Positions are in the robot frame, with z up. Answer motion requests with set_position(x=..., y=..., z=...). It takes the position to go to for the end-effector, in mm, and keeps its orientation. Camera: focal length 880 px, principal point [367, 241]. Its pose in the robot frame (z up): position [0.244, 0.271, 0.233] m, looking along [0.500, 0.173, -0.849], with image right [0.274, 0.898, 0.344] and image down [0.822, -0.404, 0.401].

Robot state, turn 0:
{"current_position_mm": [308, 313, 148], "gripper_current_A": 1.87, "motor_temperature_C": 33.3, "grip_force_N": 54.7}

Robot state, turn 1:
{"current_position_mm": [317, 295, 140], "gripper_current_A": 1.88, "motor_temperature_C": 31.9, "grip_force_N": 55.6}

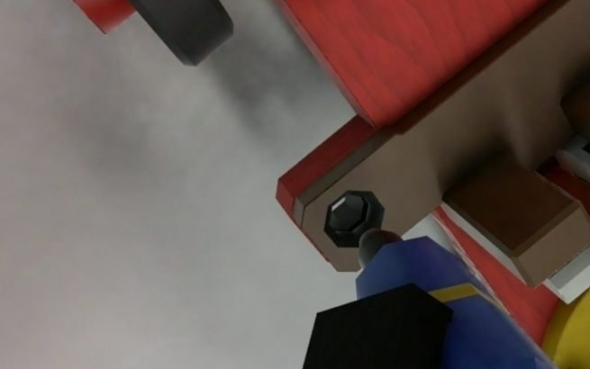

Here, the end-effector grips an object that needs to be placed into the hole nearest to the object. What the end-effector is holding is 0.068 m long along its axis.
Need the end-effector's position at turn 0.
[308, 313, 148]

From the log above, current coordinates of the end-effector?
[317, 295, 140]

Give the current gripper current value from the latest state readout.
1.88 A

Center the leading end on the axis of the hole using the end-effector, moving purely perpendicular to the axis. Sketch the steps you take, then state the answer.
Now at [317, 295, 140]
Move by [8, 3, 0]
x: 317 + 8 = 325
y: 295 + 3 = 298
z: 140 + 0 = 140
So: set_position(x=325, y=298, z=140)
